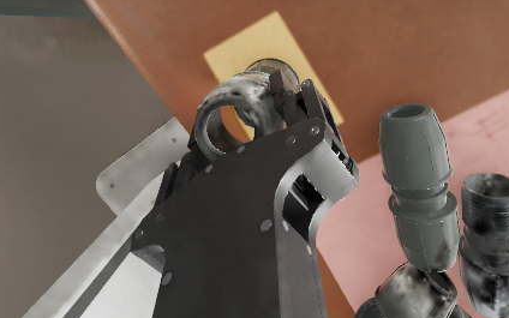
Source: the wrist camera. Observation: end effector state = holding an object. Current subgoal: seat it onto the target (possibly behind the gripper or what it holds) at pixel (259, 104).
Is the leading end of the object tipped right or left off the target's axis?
Right

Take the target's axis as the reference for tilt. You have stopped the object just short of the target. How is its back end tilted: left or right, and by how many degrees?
Left, 3°

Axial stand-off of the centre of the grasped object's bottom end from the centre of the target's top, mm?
24 mm

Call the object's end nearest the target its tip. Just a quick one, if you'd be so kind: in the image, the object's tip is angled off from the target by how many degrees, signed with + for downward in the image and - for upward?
+6°

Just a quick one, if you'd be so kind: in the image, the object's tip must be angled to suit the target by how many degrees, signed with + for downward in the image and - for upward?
-6°

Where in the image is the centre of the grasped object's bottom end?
(253, 111)

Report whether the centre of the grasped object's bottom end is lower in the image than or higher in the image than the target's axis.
Higher

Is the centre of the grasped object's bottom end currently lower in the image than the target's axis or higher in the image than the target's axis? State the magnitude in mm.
3 mm higher

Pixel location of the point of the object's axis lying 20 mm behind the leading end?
(244, 118)

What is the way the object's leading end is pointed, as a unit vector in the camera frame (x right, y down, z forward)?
[0.16, -0.10, 0.98]

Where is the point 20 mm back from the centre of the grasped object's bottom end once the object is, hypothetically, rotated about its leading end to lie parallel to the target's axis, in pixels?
(246, 122)

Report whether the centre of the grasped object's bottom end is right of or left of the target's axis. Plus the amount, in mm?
1 mm right

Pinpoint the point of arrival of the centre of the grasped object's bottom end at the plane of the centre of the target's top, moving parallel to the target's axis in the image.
(260, 99)

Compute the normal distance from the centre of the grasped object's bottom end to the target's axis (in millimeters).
3
